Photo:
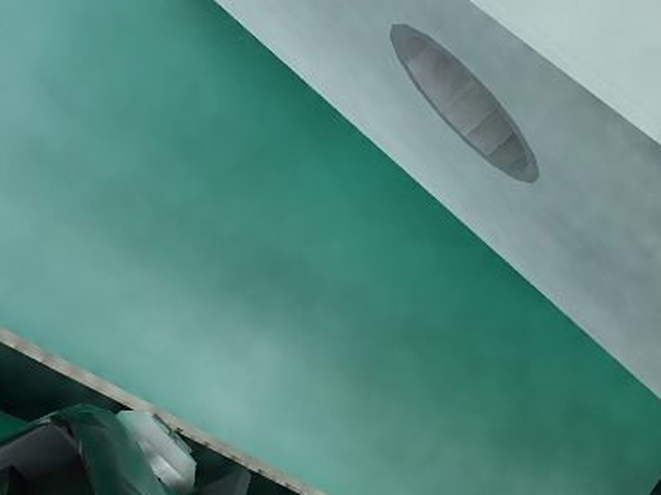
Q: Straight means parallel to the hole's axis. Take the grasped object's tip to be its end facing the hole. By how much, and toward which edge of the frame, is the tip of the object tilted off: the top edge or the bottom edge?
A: 3° toward the top edge

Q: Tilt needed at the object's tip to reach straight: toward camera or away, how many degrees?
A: Toward, 4°

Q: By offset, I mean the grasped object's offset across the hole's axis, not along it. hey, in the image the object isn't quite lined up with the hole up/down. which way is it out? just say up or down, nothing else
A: down
